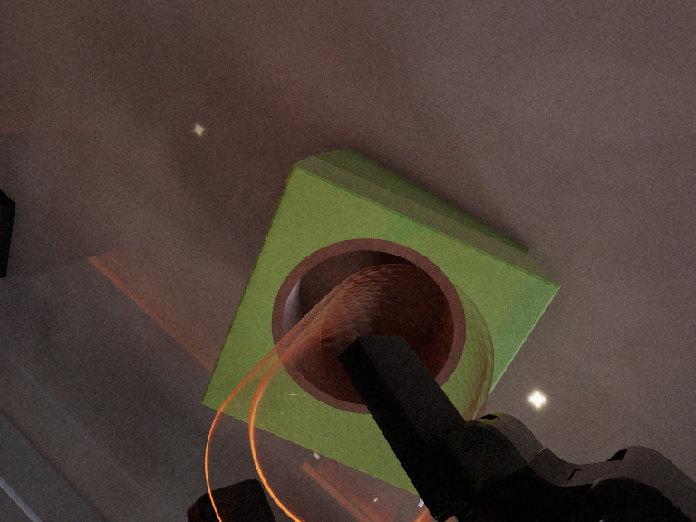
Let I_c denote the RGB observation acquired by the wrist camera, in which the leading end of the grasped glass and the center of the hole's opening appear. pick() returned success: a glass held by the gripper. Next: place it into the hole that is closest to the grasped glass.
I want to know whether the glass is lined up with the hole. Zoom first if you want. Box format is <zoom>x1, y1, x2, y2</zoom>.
<zoom>180, 112, 590, 522</zoom>
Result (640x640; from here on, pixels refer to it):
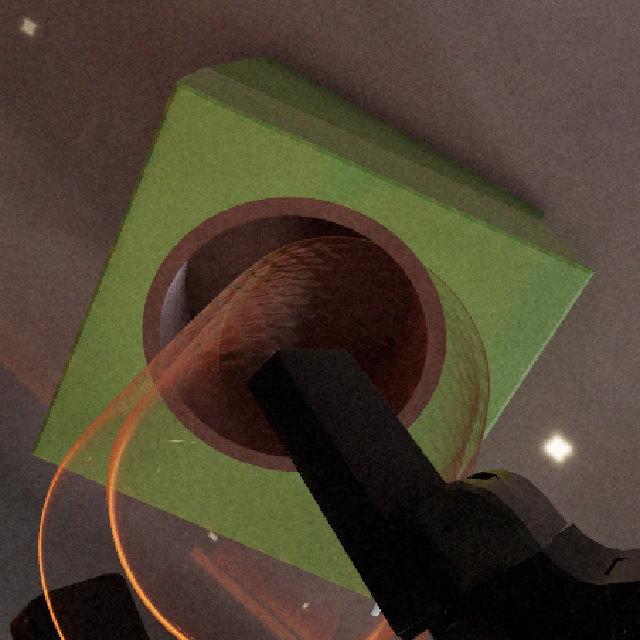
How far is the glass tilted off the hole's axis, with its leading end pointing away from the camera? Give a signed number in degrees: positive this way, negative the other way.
+7.4
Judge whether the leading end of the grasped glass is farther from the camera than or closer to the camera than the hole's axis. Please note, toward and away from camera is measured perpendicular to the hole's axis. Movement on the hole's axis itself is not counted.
Farther
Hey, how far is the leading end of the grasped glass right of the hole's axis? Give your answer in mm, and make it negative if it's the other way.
+14.5
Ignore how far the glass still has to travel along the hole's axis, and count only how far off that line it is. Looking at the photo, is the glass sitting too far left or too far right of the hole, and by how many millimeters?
Too far right, 14.5 mm
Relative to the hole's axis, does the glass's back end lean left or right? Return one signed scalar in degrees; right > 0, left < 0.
-14.0
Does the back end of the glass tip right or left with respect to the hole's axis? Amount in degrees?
14.0° left
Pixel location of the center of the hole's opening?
(291, 343)
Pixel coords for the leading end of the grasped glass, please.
(341, 374)
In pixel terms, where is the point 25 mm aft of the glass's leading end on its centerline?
(319, 411)
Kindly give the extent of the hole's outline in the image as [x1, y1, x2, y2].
[160, 216, 427, 457]
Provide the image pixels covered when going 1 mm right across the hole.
3.4
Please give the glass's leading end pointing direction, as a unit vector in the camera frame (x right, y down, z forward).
[0.33, -0.17, 0.93]
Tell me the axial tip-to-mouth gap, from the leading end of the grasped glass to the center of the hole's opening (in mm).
11.6
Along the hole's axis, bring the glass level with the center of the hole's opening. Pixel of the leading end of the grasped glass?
(340, 354)
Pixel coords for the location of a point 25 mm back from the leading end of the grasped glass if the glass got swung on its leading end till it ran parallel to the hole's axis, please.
(344, 426)
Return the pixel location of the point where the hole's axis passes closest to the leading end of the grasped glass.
(289, 363)
